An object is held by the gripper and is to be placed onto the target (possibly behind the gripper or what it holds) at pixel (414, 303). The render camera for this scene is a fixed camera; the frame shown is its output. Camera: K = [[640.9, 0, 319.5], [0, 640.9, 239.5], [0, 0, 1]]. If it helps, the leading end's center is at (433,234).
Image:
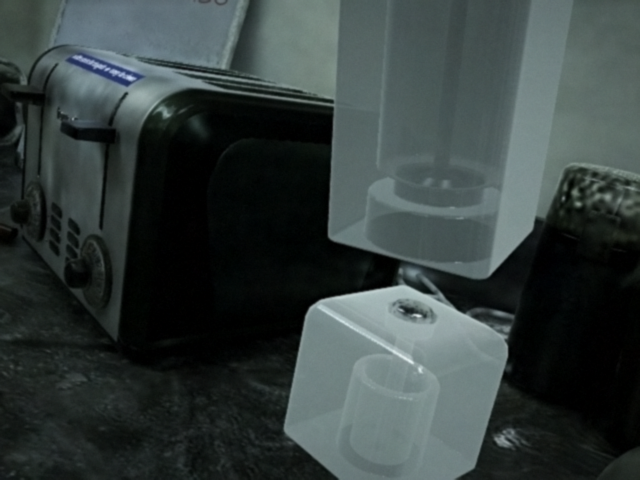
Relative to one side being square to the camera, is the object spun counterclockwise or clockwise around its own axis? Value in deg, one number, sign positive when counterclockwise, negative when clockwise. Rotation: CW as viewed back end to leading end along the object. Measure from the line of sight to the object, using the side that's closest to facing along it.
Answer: -20
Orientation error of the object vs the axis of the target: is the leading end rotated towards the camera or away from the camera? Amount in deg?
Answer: 7° away
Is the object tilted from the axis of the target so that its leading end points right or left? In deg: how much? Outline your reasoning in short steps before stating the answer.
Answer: Leading end at (433,234)
50 mm back along its center line: (453,59)
If it were straight, that would be at (476,61)
The difference has a component of 22.3 px left
At about 3.78 px/mm, that's 22.3 / 3.78 = 5.9 mm
Its back end leans asin(5.9 / 50) = 7° that way, so its leading end points right
=> 7° right
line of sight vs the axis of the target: 70°
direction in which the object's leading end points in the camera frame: [-0.04, 0.93, 0.37]
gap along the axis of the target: 22.4 mm
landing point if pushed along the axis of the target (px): (416,304)
